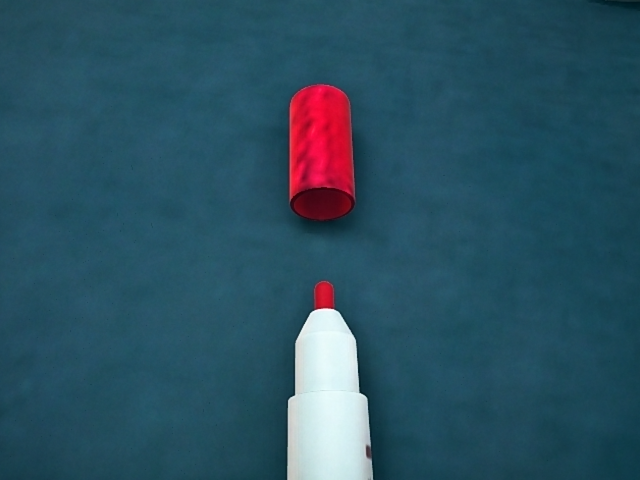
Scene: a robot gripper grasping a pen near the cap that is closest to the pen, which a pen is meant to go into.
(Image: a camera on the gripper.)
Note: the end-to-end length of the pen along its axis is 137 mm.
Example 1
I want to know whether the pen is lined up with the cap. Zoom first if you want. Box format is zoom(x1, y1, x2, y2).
zoom(200, 90, 560, 450)
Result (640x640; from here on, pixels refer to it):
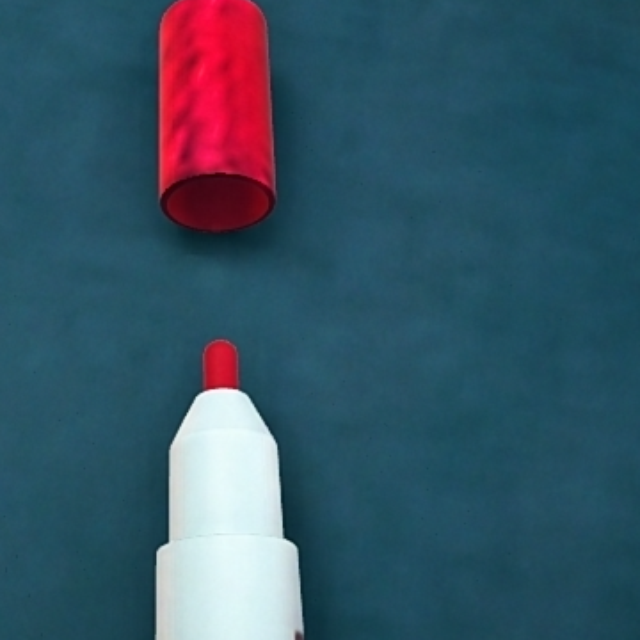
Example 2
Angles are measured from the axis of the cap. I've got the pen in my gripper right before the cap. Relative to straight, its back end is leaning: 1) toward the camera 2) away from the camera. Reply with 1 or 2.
1
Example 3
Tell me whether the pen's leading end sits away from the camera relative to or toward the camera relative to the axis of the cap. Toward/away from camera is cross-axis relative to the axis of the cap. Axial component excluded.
Toward
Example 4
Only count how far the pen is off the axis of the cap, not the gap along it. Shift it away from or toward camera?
Away
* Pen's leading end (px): [220, 343]
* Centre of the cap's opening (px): [218, 205]
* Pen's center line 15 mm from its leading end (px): [224, 466]
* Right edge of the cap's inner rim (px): [269, 204]
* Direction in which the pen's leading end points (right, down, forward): [-0.03, -0.85, 0.53]
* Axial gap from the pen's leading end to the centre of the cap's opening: 21 mm
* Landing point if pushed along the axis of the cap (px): [216, 188]
